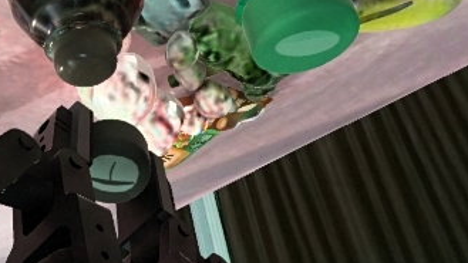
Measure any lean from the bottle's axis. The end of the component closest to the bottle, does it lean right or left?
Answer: It leans right.
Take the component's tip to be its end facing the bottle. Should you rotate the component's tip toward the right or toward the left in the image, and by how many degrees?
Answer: Toward the left, 3°
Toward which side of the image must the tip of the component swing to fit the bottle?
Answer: Left
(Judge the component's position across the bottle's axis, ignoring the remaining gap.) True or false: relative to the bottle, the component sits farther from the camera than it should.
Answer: True
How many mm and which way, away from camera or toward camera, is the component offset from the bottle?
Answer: 5.1 mm away from the camera.
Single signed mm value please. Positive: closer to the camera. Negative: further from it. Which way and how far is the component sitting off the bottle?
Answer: -5.1
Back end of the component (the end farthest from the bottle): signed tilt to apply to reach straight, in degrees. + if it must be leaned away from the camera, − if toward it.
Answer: 27°
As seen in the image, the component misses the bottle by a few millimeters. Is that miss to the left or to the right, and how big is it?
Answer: To the right, 5.1 mm
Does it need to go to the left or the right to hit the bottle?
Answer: left
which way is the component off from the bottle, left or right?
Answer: right
